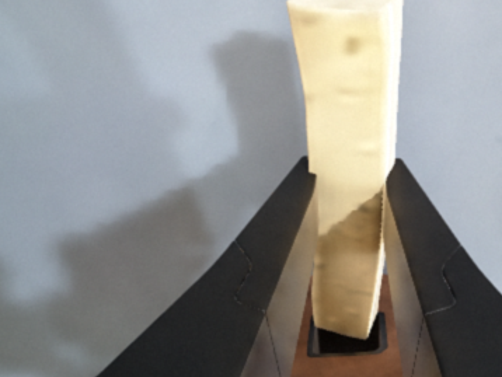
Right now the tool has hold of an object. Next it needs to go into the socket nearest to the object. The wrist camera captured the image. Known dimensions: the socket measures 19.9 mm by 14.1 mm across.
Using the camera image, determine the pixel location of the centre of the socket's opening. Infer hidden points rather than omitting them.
(347, 333)
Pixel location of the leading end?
(346, 319)
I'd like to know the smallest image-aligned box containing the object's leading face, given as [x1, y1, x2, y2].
[313, 297, 378, 343]
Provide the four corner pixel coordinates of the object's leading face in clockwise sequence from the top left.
(327, 297), (378, 311), (366, 343), (313, 329)
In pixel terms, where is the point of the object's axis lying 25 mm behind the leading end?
(346, 265)
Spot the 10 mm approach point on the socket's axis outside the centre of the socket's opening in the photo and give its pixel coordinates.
(346, 310)
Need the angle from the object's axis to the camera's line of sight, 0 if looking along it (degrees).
34
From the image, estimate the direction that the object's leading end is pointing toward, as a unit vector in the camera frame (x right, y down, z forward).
[-0.03, 0.71, 0.70]
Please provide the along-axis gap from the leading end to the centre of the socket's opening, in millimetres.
5.0
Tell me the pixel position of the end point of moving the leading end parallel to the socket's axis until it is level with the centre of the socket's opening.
(347, 331)
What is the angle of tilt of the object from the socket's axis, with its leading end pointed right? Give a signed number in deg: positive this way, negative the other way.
-1
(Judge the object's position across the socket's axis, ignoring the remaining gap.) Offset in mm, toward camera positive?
-0.8 mm
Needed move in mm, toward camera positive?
0.8 mm
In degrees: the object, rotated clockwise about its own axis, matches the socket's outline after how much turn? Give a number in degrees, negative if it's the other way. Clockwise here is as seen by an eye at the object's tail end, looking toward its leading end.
-20
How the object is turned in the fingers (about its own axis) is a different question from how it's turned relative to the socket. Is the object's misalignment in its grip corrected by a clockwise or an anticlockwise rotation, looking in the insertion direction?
Anticlockwise
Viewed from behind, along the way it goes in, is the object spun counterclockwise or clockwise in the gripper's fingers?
clockwise
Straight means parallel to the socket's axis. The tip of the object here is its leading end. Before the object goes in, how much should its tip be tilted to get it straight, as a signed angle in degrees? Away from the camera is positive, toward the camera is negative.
-9°
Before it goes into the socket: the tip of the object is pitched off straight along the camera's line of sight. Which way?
Away from the lens
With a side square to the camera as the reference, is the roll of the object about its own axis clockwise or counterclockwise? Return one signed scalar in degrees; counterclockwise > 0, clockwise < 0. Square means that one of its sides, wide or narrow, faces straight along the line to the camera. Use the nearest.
-19
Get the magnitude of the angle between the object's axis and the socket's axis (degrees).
9
